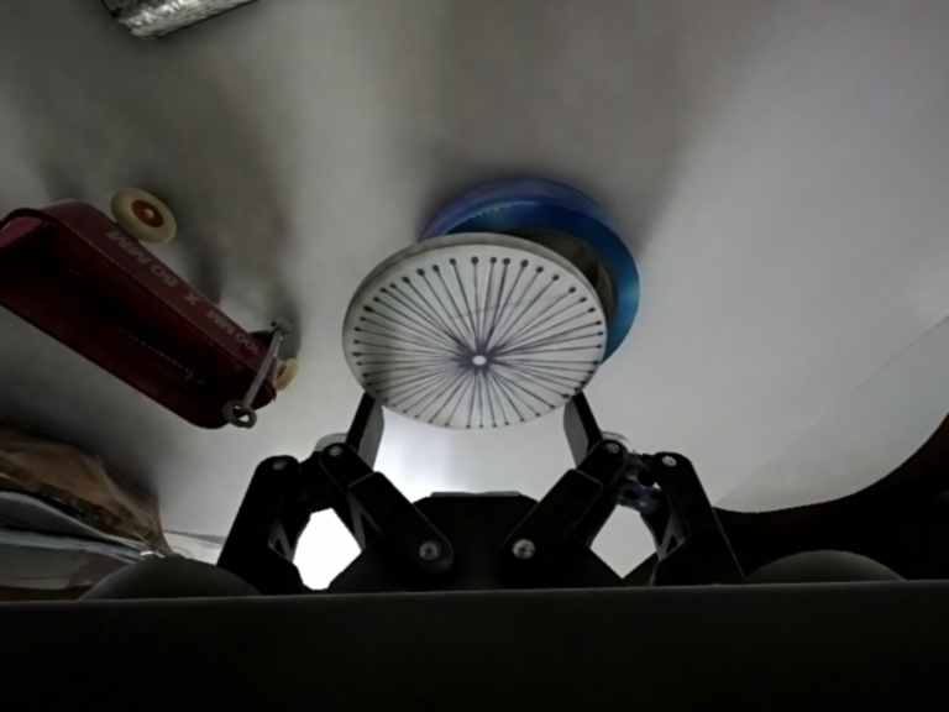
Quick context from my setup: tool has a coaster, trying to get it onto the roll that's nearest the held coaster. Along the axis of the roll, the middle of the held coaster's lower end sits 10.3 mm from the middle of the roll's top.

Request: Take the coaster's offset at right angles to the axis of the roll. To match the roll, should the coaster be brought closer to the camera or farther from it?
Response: Closer
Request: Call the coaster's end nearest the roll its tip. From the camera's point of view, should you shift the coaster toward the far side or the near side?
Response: The near side
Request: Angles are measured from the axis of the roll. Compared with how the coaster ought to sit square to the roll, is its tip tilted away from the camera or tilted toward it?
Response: Toward it
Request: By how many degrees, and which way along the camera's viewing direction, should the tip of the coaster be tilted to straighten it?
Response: 3.8° away from the camera
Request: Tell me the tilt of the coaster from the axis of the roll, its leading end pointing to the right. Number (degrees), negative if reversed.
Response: 0.5
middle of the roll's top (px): [520, 316]
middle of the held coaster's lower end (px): [474, 343]
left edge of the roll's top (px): [405, 328]
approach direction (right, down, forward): [-0.02, -0.67, 0.74]
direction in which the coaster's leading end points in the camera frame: [-0.02, -0.72, 0.69]
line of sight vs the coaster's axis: 44.4 degrees
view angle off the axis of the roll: 37.7 degrees
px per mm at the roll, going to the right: 2.4
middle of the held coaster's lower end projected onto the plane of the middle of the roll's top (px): [474, 328]
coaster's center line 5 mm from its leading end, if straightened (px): [474, 352]
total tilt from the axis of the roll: 3.8 degrees
